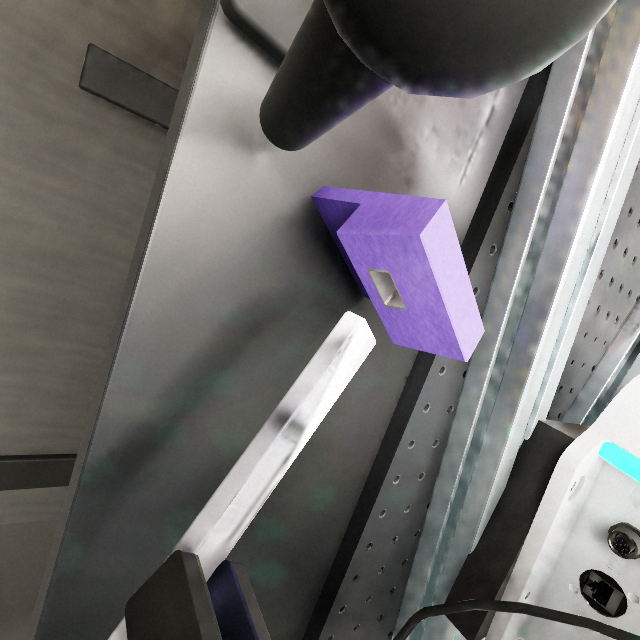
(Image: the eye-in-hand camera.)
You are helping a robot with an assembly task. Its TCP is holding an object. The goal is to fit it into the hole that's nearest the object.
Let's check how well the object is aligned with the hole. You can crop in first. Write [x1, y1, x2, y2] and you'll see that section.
[210, 190, 490, 470]
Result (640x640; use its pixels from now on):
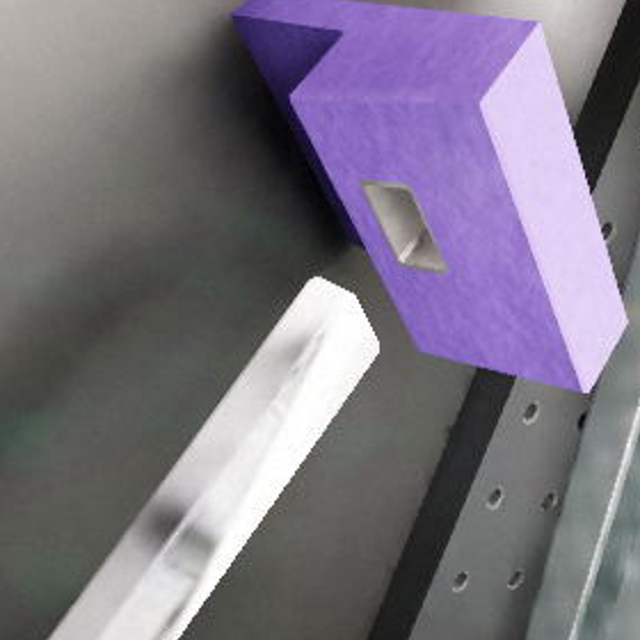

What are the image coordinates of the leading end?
(351, 306)

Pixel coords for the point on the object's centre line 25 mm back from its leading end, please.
(252, 444)

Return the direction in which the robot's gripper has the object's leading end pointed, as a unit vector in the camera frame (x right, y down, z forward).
[0.59, -0.79, 0.19]

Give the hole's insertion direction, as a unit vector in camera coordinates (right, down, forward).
[0.57, -0.72, 0.39]

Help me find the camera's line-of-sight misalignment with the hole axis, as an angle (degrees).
58°

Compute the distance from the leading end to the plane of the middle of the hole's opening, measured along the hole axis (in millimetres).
16.4 mm

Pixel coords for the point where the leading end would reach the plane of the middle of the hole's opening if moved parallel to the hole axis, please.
(407, 230)

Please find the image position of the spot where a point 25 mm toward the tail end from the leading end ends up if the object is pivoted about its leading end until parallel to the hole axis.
(254, 438)

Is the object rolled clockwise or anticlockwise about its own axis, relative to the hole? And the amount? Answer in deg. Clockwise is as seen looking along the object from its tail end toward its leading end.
clockwise, 11°

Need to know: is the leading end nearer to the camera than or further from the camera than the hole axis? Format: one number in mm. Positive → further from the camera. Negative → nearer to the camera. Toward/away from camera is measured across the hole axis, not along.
0.1

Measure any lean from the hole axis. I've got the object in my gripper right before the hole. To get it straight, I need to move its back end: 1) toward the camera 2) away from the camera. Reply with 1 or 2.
1

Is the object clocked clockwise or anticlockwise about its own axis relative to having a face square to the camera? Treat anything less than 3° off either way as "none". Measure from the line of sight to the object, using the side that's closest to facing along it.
anticlockwise
